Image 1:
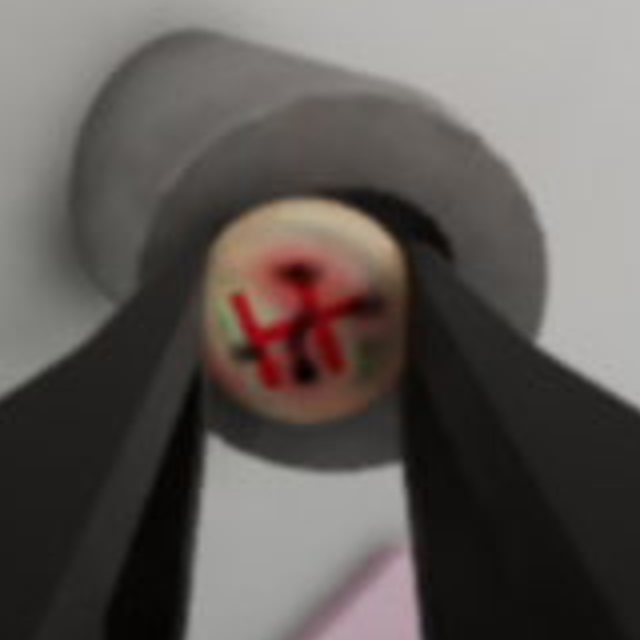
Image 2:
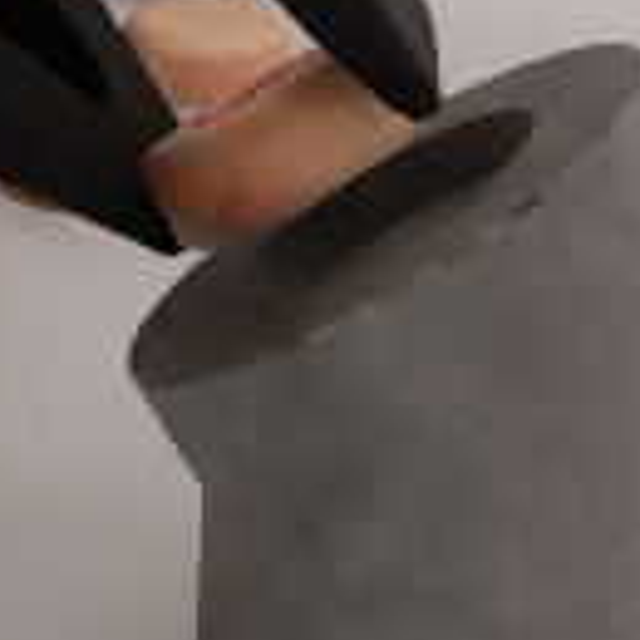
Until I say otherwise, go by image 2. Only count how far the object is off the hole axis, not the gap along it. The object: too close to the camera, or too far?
Too far

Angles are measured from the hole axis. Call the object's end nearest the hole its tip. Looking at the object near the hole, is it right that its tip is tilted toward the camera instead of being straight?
Yes

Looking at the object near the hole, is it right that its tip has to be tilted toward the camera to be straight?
No

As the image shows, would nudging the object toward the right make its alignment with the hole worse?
No

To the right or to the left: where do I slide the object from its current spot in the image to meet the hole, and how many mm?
To the right, 4.5 mm
